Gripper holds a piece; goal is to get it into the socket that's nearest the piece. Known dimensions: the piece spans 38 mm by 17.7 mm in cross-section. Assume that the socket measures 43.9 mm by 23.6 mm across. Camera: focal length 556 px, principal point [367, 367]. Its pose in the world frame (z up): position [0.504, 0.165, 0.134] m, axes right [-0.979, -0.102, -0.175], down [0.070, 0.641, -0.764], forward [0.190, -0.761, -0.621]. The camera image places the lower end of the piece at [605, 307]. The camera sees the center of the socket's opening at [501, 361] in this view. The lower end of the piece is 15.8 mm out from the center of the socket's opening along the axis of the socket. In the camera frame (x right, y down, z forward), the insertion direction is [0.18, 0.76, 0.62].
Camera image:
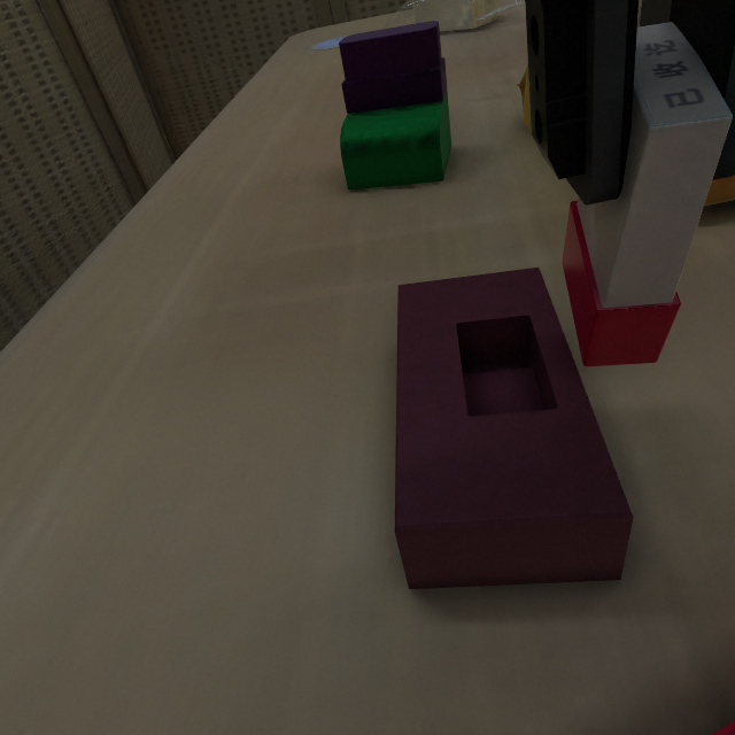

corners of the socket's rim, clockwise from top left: [456, 323], [529, 314], [558, 408], [467, 416]
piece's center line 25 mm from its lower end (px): [623, 238]
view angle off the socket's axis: 51°
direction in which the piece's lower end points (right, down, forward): [0.18, 0.56, 0.81]
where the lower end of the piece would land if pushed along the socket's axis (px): [600, 353]
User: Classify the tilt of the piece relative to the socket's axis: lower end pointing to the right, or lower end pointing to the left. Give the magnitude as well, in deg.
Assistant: 3° left
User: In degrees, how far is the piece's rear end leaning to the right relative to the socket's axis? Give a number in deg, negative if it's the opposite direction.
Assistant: +3
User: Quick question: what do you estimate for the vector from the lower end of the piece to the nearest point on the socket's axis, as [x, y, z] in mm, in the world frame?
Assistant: [28.0, 0.3, 0.0]
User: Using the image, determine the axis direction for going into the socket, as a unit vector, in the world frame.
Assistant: [0.00, 0.00, -1.00]
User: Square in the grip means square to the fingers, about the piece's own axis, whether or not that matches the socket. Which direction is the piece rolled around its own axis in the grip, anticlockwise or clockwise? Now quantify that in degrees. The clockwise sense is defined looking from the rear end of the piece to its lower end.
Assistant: 6° clockwise
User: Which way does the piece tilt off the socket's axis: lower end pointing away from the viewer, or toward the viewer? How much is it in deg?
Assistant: 15° away
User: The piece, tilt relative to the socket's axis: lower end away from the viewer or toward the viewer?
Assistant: away
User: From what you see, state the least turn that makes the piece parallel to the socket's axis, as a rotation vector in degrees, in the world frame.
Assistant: [16, 1, 0]
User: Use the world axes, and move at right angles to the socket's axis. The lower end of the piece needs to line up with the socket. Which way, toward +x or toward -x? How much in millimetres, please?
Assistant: 28.0 mm +x
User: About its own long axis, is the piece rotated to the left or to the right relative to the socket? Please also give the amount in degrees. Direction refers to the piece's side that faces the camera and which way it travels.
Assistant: 3° left
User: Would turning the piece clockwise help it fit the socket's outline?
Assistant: No.
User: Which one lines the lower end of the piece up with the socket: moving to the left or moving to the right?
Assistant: left
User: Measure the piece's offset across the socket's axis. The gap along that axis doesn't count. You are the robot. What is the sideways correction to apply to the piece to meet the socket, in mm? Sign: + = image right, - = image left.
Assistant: -27.5 mm
